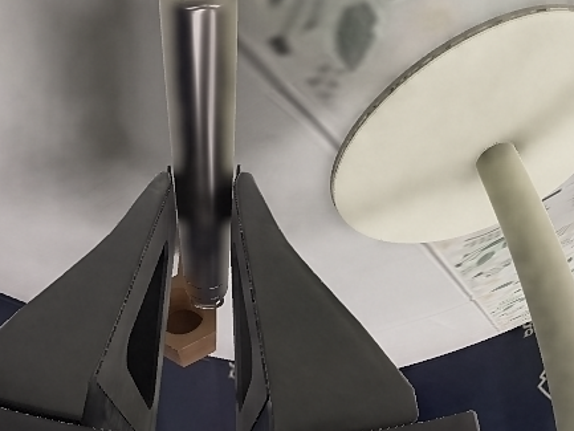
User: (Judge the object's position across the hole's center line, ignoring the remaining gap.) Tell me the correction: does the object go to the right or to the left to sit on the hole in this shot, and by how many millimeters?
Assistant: To the left, 10.8 millimeters
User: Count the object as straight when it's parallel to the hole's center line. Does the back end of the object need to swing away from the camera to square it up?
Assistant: No
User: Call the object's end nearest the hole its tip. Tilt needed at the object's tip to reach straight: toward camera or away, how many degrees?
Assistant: Away, 9.5°
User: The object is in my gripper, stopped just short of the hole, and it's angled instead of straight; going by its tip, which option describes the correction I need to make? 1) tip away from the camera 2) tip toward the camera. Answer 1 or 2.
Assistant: 1
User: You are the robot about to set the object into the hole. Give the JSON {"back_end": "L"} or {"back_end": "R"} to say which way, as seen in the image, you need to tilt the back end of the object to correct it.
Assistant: {"back_end": "L"}
